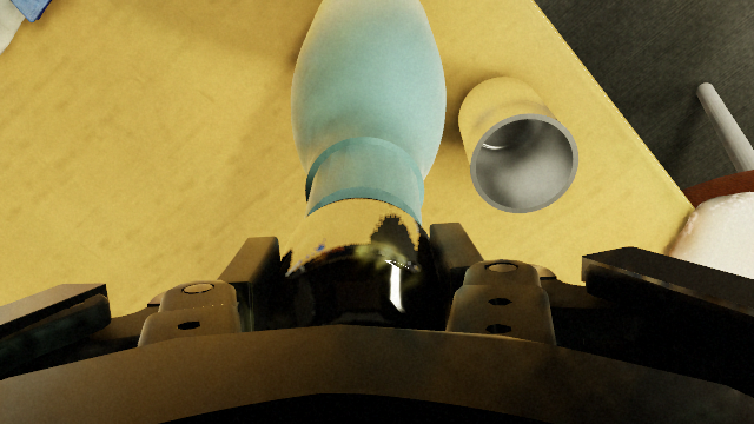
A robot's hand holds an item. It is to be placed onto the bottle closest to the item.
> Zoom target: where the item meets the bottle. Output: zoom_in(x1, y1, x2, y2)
zoom_in(230, 124, 530, 424)
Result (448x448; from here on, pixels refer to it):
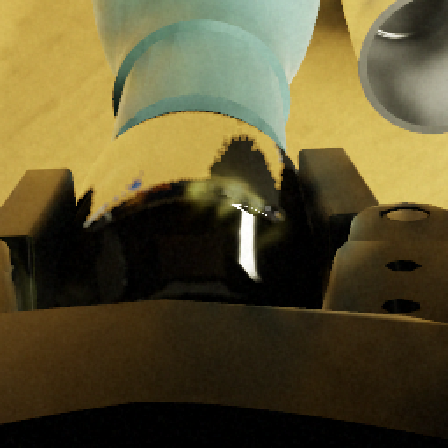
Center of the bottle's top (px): (196, 178)
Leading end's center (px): (194, 215)
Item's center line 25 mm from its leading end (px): (189, 286)
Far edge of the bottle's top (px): (193, 255)
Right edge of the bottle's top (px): (289, 182)
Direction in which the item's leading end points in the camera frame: [0.00, -0.31, 0.95]
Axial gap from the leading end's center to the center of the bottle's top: 13 mm
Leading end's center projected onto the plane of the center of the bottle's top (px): (196, 177)
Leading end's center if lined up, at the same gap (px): (195, 216)

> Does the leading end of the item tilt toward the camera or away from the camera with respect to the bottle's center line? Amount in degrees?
Away, 9 degrees

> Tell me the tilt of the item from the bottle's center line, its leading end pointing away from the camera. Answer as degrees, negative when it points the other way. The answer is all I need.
+9
